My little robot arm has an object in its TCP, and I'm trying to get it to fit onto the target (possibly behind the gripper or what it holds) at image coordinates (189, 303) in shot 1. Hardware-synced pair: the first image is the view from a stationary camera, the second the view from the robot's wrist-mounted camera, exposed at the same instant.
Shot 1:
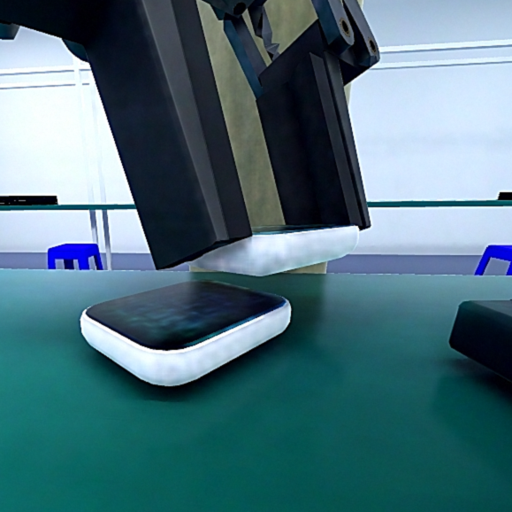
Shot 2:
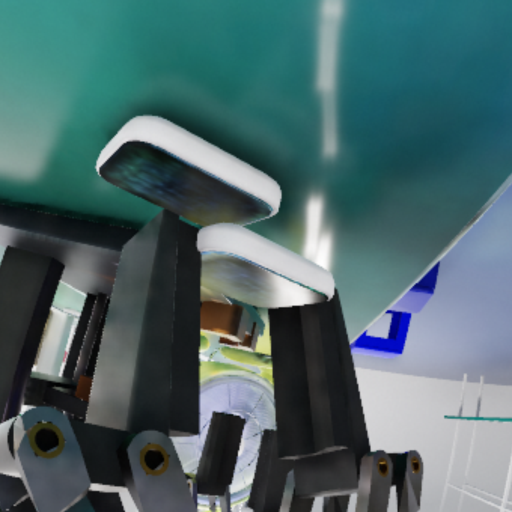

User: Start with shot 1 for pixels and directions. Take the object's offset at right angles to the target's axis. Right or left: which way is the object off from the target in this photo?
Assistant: It's off to the right.

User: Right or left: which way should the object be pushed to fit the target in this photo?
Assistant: It should be pushed to the left.

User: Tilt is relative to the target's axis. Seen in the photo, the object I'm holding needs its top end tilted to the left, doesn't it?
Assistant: No

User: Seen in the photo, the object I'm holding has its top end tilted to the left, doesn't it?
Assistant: Yes

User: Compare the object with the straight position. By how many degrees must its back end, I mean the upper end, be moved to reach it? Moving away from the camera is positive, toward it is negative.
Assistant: -3°

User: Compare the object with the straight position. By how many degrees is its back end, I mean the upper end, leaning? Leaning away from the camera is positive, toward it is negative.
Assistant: +3°

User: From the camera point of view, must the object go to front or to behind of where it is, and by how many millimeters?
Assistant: To front, 19.9 mm

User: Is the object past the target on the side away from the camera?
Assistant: Yes

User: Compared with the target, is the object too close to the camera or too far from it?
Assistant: Too far
